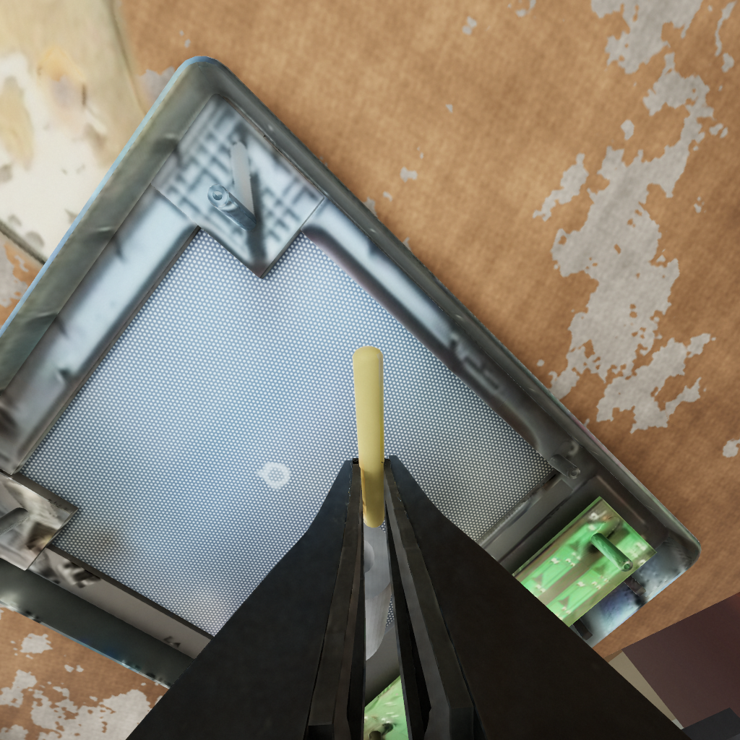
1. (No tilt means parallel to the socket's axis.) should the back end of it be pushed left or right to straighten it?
right
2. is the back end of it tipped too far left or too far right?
left
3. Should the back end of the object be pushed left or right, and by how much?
Right, 5°
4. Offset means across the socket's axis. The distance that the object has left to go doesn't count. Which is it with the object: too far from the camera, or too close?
Too far from the camera, 4 mm.
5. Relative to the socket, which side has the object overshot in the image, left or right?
Right
